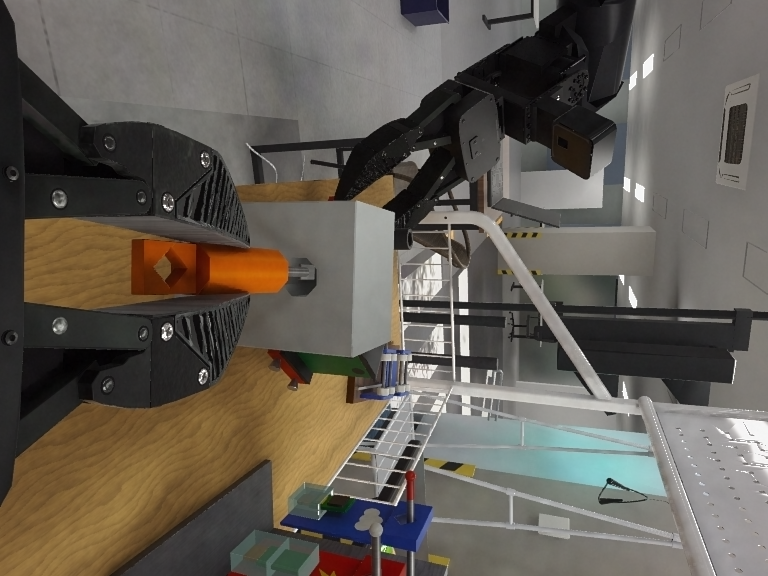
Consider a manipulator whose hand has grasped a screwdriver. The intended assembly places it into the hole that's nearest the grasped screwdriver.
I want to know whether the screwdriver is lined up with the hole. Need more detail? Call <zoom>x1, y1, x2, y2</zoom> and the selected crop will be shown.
<zoom>220, 170, 400, 350</zoom>
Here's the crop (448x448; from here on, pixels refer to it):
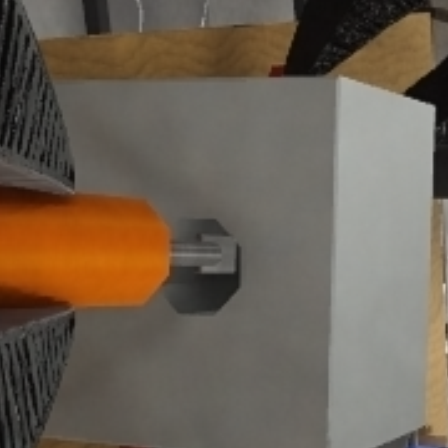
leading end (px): (233, 254)
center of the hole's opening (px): (196, 266)
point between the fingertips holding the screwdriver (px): (46, 249)
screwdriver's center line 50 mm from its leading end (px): (76, 250)
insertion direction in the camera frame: [0.34, -0.04, 0.94]
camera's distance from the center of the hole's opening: 26.8 cm
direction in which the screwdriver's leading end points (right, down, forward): [0.41, -0.01, 0.91]
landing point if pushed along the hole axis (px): (244, 254)

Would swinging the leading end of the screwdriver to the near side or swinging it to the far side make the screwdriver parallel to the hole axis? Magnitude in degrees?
far side, 4°

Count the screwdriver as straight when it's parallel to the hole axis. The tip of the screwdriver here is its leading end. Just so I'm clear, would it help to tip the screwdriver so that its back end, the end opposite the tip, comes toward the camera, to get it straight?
Yes

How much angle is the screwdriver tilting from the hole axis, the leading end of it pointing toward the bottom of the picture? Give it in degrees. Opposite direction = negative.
+2

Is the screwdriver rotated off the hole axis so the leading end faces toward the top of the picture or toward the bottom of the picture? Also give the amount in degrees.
down, 2°

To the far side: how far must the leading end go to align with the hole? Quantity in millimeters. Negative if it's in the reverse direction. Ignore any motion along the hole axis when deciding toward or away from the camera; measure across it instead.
+11.7

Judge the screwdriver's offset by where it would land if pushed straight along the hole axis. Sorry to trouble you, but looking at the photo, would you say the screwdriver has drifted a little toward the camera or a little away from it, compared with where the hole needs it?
toward

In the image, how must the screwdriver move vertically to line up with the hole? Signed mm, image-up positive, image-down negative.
-2.2 mm

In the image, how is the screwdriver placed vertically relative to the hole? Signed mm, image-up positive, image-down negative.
+2.2 mm
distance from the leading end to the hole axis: 11.9 mm
